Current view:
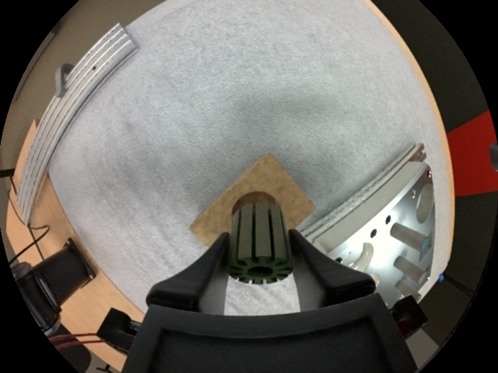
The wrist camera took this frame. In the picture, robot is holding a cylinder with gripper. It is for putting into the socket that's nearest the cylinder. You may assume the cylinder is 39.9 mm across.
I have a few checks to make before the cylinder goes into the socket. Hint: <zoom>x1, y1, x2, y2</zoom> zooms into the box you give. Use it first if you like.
<zoom>180, 160, 300, 280</zoom>
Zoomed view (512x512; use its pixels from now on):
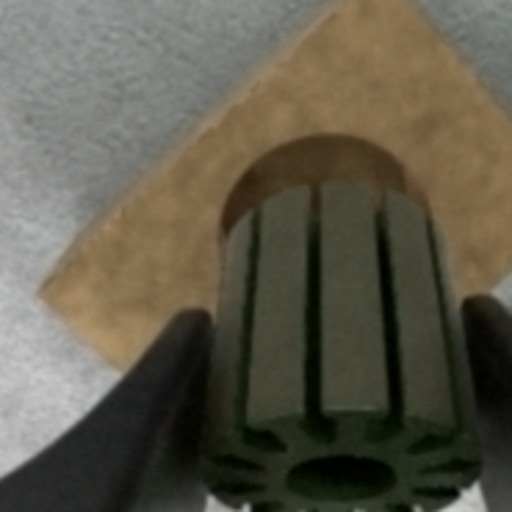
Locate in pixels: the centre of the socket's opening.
[327, 241]
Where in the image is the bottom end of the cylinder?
[336, 265]
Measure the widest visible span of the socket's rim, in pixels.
219 px
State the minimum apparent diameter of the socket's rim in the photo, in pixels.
205 px
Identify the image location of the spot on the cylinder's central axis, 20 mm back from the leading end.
[338, 356]
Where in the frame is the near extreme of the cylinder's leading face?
[294, 185]
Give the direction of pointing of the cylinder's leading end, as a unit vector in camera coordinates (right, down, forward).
[0.02, -0.57, 0.82]
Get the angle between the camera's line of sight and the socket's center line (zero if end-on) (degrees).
19.4°
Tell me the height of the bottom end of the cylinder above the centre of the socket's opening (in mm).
19.1 mm
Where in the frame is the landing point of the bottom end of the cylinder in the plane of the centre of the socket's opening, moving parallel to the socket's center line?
[324, 233]
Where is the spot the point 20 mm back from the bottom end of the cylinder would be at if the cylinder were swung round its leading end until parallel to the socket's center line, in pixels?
[352, 310]
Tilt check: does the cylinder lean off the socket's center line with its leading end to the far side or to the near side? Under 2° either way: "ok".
near side
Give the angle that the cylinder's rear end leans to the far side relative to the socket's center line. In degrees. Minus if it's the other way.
23.9
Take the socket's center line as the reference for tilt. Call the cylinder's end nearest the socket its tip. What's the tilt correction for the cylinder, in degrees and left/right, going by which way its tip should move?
13.1° left
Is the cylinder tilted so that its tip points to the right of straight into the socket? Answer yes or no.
yes
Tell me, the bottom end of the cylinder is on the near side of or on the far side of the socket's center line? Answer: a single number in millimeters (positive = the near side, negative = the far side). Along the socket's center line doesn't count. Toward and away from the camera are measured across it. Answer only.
1.9
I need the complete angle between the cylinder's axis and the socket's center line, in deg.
27.1°
